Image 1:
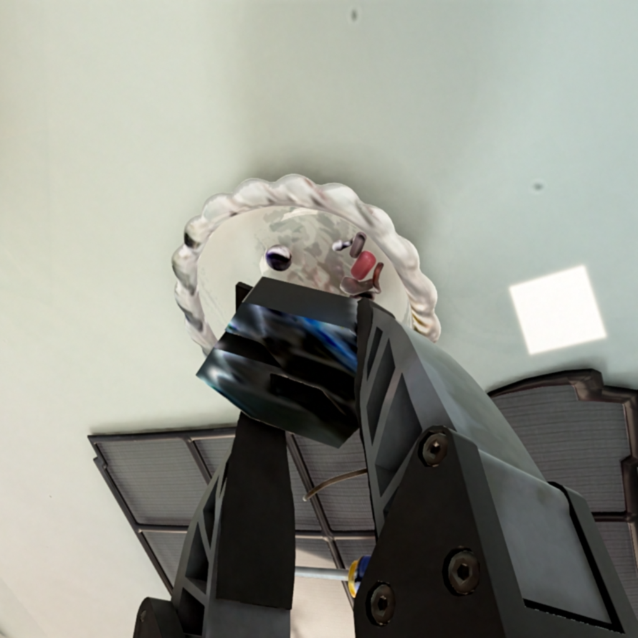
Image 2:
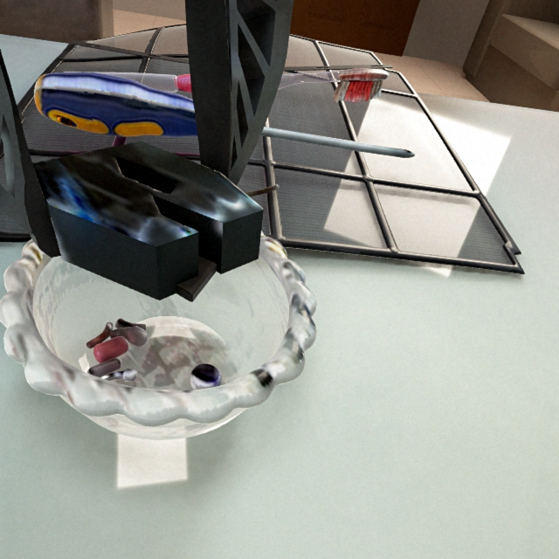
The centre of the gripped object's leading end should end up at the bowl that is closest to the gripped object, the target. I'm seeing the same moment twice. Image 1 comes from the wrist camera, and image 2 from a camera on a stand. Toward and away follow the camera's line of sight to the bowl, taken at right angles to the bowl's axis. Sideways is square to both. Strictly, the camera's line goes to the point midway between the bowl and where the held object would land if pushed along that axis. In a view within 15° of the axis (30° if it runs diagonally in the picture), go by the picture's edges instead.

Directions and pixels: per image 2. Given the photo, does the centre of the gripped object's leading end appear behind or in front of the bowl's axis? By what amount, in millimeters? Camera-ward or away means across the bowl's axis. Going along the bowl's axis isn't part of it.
behind, 5.2 mm
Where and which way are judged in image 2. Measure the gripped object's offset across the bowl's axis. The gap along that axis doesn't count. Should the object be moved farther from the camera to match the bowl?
No
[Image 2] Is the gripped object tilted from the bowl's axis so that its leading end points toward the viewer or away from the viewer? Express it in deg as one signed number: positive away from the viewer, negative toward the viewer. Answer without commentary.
-1
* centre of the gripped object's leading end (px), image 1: (308, 345)
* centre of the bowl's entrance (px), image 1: (296, 317)
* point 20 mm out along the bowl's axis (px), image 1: (274, 349)
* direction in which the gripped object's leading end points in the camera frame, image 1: [0.27, -0.49, 0.83]
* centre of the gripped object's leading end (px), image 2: (148, 239)
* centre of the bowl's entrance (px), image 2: (169, 282)
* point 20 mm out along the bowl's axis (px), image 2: (171, 227)
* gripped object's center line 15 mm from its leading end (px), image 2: (148, 192)
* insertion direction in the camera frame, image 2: [-0.17, 0.75, 0.64]
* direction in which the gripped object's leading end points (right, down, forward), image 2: [-0.16, 0.76, 0.63]
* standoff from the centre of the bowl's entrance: 11.7 mm
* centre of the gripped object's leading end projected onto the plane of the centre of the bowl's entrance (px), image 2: (148, 270)
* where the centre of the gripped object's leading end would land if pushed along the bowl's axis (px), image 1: (318, 326)
